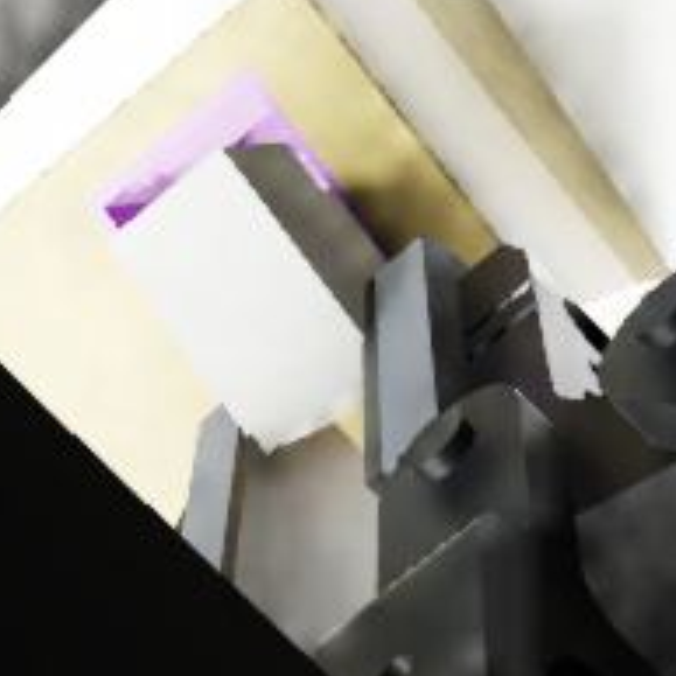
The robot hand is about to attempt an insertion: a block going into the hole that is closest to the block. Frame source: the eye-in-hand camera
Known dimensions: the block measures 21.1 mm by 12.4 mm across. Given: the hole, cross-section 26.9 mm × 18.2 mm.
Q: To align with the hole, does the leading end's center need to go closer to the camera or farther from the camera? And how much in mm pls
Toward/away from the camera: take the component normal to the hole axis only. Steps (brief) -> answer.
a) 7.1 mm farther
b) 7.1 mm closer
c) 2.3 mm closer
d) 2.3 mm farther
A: Leading end at (340, 273), hole at (263, 263)
Gap along the axis ≈ 0.7 mm
Pushed straight in, it lands at (342, 273)
Its miss has a component of 75.6 px closer to the camera
Scale that way ≈ 10.68 px/mm
Offset = 75.6 / 10.68 = 7.1 mm
Answer: a
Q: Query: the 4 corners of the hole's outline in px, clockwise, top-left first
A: (102, 207), (248, 81), (431, 321), (278, 446)
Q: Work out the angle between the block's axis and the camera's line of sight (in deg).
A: 18°
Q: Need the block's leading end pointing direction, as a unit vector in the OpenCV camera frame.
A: [0.29, 0.01, 0.96]
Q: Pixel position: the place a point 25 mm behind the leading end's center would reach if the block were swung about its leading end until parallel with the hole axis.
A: (245, 296)
